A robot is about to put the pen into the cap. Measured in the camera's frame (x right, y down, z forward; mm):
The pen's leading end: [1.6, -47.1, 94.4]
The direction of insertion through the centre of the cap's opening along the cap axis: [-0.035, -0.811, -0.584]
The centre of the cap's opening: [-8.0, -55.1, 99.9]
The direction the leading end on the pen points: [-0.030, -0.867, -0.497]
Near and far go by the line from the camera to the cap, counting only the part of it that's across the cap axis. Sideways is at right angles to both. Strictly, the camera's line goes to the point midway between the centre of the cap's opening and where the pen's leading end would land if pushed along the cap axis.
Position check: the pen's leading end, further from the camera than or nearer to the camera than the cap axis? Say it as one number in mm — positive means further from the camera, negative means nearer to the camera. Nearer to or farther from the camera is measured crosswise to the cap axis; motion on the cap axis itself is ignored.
-9

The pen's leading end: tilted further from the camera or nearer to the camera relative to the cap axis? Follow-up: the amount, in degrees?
further, 6°

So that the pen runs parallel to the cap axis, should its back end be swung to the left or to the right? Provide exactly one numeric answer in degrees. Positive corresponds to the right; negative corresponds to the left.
0

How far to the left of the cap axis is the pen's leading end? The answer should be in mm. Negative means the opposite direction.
-9
